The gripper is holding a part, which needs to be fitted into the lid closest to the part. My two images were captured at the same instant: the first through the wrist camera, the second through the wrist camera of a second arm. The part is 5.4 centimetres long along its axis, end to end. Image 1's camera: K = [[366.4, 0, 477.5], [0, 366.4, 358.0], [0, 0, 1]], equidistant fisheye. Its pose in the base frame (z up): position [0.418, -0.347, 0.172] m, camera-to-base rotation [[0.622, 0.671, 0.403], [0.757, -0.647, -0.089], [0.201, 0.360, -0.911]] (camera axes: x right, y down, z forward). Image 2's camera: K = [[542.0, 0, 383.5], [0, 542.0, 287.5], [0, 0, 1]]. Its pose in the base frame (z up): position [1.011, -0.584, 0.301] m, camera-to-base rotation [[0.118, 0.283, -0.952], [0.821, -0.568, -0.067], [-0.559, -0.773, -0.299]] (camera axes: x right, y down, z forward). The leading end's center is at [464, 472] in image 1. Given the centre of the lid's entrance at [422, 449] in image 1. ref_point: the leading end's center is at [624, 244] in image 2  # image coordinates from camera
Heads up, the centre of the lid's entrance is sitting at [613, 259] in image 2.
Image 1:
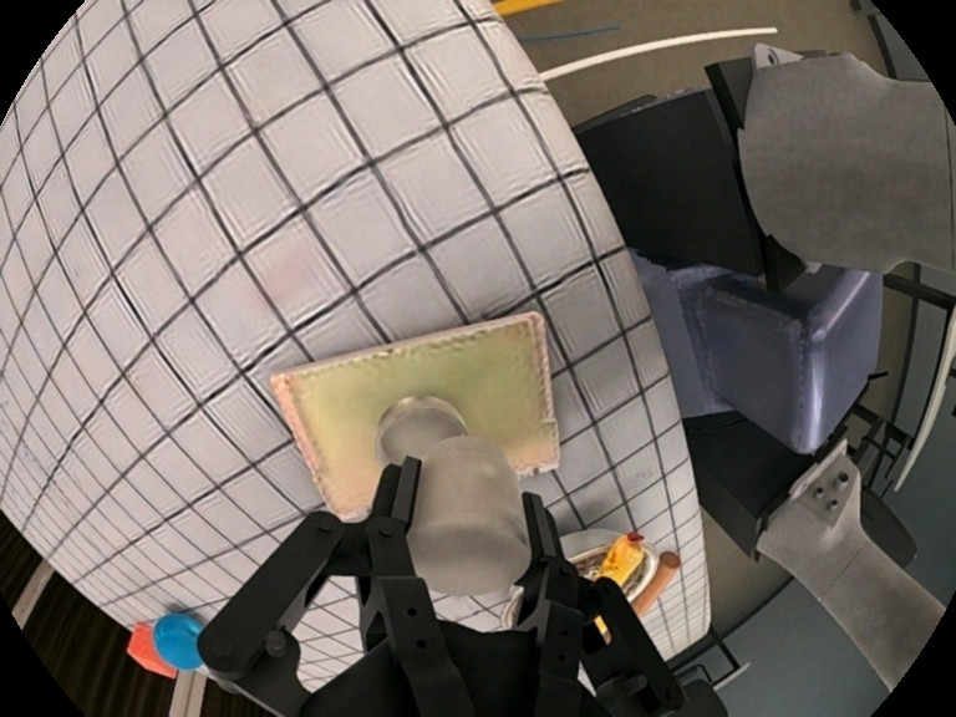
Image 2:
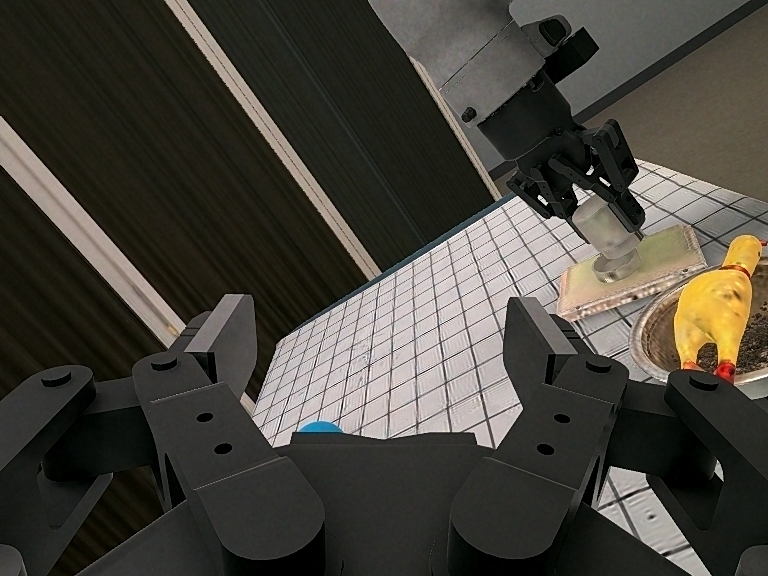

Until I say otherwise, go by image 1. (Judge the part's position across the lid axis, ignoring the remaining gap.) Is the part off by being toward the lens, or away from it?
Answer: Away from the lens, 7.0 mm.
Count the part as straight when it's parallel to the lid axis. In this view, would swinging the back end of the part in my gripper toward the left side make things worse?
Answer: Yes
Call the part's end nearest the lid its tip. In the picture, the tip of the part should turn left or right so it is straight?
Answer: left
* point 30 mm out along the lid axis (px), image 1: [428, 490]
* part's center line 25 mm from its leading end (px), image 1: [465, 510]
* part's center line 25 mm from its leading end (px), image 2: [609, 226]
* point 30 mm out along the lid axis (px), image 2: [600, 235]
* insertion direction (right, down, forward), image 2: [0.56, 0.77, 0.30]
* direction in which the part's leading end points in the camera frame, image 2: [0.68, 0.71, 0.19]
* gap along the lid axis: 14.8 mm
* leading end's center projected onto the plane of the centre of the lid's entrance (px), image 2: [630, 256]
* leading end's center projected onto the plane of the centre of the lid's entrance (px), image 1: [459, 453]
